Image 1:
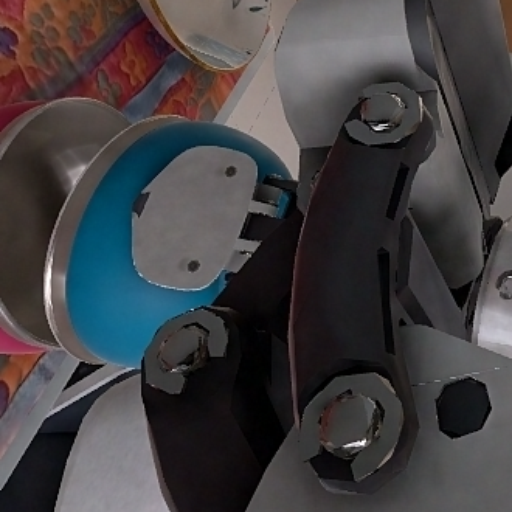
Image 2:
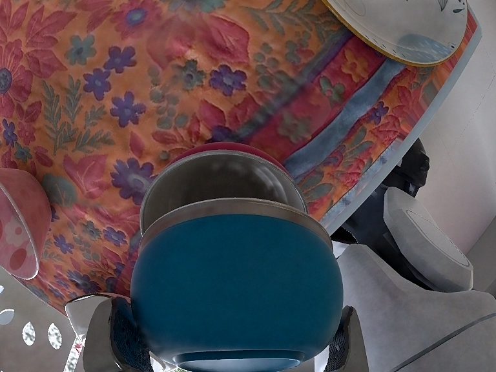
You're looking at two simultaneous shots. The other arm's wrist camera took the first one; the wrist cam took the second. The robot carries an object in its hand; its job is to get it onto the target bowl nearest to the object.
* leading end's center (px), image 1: (147,234)
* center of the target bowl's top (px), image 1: (88,219)
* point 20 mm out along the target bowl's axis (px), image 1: (129,215)
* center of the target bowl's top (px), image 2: (224,237)
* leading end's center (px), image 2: (236,271)
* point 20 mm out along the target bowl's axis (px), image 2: (223,255)
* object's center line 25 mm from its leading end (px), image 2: (237,307)
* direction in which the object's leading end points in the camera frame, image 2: [-0.05, -0.60, 0.80]
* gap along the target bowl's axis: 25 mm
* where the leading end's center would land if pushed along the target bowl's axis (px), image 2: (235,247)
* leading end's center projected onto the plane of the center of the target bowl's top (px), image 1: (97,239)
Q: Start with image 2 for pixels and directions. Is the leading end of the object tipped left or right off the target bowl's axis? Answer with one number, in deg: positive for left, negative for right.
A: +0.2
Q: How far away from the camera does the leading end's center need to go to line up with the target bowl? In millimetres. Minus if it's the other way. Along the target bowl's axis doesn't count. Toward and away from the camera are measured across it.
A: -9
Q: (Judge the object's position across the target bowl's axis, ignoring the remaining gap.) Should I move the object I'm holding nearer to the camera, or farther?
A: I should move it nearer.
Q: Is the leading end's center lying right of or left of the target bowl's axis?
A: right
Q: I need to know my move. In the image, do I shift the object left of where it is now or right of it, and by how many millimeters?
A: Left of it, 8 mm
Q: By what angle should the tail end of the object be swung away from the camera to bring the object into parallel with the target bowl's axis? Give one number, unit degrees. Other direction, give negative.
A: -13.9
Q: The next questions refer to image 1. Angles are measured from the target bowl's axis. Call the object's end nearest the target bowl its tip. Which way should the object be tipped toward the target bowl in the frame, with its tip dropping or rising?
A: dropping
